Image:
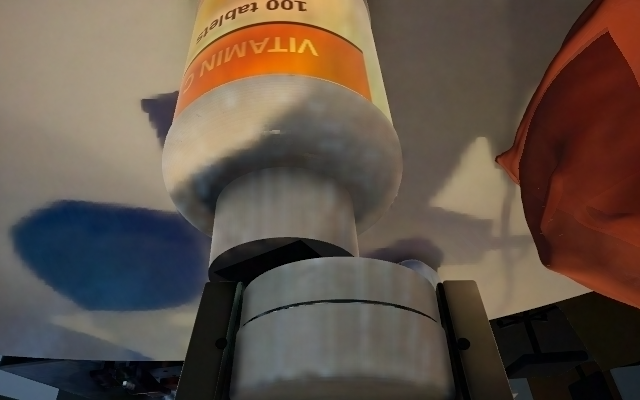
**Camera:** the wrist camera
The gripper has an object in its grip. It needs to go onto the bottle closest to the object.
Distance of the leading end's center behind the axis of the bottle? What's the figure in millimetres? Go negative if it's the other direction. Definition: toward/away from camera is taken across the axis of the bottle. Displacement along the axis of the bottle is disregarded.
1.5
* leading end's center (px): [338, 304]
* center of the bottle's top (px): [285, 277]
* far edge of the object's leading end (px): [336, 338]
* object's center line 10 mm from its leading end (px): [340, 355]
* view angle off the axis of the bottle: 63°
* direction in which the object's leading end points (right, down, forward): [0.00, -0.79, 0.61]
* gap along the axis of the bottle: 5.9 mm
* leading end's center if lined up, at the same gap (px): [285, 304]
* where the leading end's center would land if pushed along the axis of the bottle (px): [336, 278]
